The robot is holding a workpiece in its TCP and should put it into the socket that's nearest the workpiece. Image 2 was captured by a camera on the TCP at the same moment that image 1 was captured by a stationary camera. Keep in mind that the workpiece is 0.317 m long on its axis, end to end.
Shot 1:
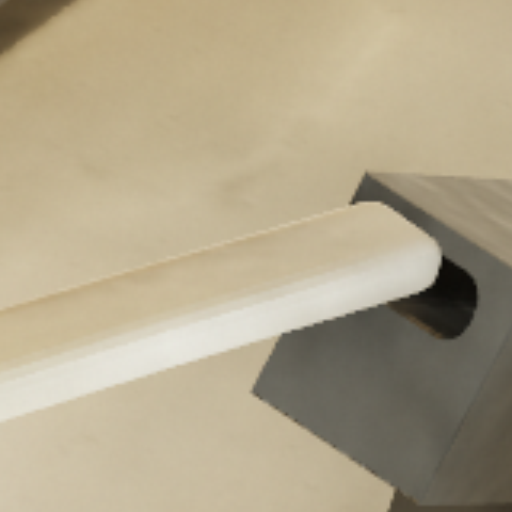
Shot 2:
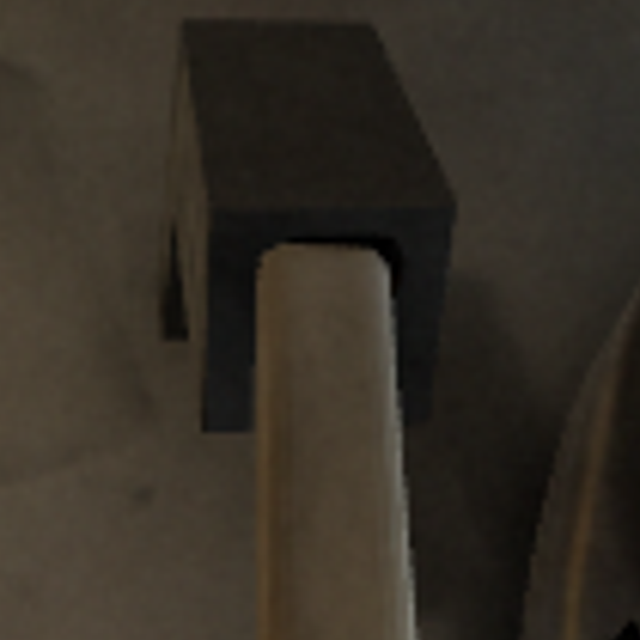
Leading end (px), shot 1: (409, 241)
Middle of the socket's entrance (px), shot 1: (425, 287)
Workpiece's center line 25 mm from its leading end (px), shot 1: (286, 280)
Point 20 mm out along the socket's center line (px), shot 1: (358, 285)
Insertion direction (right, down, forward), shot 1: [0.42, 0.01, 0.91]
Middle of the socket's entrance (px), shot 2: (338, 270)
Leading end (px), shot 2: (322, 255)
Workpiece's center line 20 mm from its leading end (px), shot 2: (327, 400)
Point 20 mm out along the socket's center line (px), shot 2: (369, 369)
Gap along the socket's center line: 4.8 mm
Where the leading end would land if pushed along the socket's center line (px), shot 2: (315, 234)
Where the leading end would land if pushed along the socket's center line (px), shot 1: (425, 241)
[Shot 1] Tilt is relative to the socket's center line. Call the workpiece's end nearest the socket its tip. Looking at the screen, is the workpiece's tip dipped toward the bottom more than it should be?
No
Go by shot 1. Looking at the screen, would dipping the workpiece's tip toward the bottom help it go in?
Yes
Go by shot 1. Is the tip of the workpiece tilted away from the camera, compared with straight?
No
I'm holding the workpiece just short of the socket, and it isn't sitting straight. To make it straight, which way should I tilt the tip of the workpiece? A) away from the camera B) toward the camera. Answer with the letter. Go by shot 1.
A
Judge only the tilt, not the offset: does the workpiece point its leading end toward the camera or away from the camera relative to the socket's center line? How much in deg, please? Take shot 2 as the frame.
16 degrees toward
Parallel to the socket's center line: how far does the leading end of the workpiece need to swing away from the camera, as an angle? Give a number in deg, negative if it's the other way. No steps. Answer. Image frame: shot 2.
16
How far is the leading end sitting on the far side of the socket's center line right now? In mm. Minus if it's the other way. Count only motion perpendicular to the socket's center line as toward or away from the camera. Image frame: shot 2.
-6.0
